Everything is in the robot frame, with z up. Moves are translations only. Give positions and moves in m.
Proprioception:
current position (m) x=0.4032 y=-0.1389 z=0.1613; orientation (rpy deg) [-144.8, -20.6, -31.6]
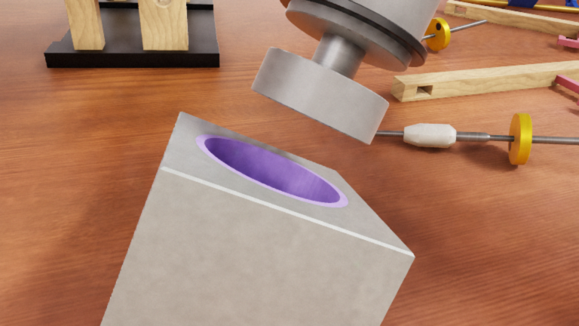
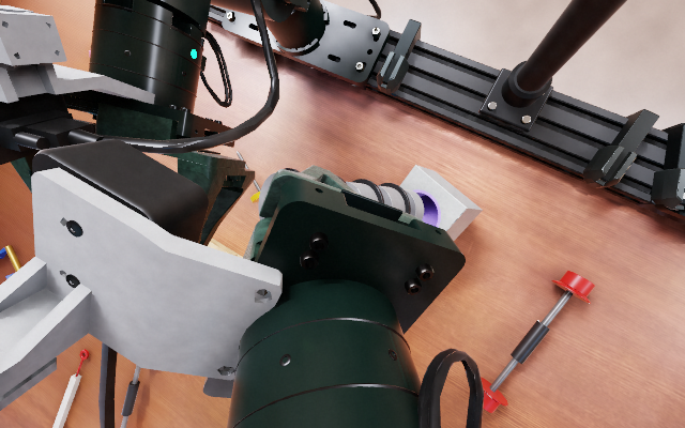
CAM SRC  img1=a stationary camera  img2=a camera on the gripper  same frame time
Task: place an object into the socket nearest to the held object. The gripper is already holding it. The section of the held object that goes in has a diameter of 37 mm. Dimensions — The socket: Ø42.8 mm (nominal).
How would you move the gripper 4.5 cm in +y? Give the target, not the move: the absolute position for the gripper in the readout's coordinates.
x=0.4032 y=-0.0939 z=0.1613
